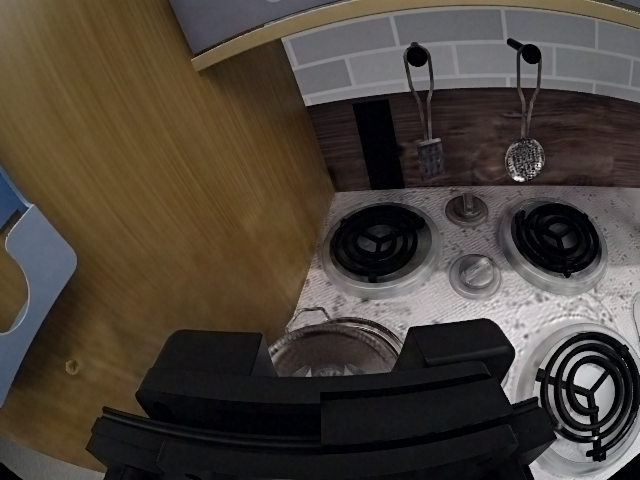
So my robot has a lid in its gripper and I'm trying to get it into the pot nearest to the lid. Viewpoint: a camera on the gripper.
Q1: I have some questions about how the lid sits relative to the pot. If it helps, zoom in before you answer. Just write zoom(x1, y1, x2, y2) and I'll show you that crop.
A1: zoom(230, 230, 480, 480)
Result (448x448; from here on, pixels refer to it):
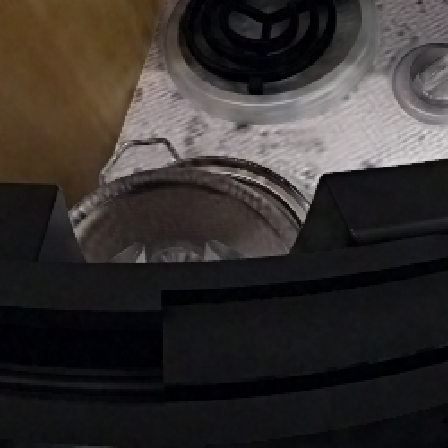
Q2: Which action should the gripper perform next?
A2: Tilt the lid's tail end 16.5° left, pivoting on its lower end. Shift the lid 0.002 m right and 0.013 m toward the top of the picture. Then guide it straight in.
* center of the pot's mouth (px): [194, 270]
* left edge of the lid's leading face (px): [34, 286]
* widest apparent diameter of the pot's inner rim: 255 px
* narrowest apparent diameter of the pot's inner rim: 230 px
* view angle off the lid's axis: 14.7°
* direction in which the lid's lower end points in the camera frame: [0.00, 0.70, 0.71]
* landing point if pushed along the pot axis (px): [190, 304]
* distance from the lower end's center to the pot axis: 0.013 m
